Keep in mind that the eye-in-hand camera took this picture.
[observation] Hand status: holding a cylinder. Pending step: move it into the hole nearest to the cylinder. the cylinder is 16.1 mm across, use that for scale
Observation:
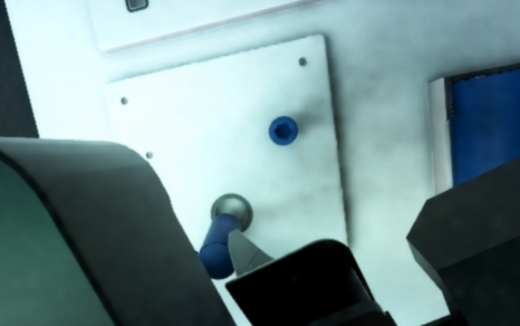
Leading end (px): (225, 228)
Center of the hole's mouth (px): (231, 214)
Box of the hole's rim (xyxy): [215, 198, 247, 230]
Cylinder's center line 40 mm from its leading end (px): (219, 253)
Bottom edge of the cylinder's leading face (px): (225, 242)
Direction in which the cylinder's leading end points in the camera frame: [0.12, -0.26, 0.96]
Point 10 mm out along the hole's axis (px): (229, 218)
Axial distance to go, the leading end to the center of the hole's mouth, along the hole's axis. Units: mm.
Unclear when looking along the axis: probably 0 to 11 mm. A look from the side would help.
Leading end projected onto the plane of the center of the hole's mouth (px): (226, 226)
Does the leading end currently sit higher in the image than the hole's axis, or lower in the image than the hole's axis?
Lower
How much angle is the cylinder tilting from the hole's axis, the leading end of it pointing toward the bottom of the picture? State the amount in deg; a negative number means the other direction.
-2
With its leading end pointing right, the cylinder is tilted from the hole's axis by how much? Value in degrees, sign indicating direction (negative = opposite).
-4
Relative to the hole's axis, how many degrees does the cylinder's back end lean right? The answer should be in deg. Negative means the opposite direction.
4
